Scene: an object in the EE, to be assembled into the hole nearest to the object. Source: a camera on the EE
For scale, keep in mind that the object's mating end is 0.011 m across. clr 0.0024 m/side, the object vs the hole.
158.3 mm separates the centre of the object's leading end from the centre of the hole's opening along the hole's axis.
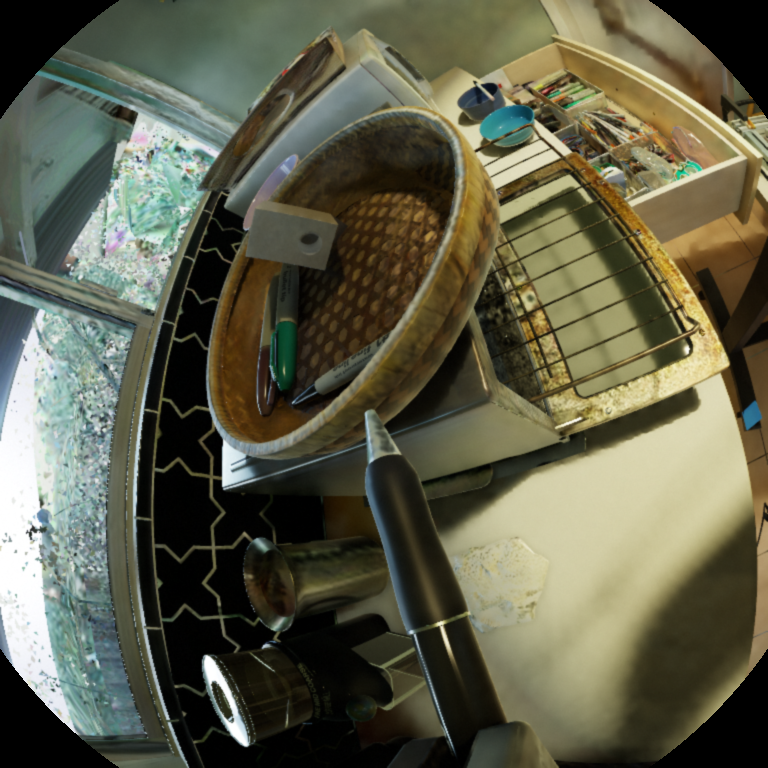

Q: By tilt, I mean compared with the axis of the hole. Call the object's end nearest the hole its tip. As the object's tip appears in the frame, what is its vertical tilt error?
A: Tip tilted up
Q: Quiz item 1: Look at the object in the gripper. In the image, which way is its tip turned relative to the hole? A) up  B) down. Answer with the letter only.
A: A
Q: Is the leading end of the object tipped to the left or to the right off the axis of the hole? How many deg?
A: Left, 1°
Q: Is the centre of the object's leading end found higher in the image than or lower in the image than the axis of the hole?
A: Lower
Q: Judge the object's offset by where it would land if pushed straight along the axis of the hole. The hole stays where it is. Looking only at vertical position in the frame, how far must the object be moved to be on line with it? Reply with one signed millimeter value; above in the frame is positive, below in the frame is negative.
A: +4.7 mm
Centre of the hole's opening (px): (310, 243)
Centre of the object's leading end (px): (370, 413)
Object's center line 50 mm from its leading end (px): (442, 633)
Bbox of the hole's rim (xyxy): [298, 232, 322, 255]
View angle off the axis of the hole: 13°
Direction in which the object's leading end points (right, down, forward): [-0.26, -0.69, 0.68]
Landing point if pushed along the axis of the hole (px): (321, 249)
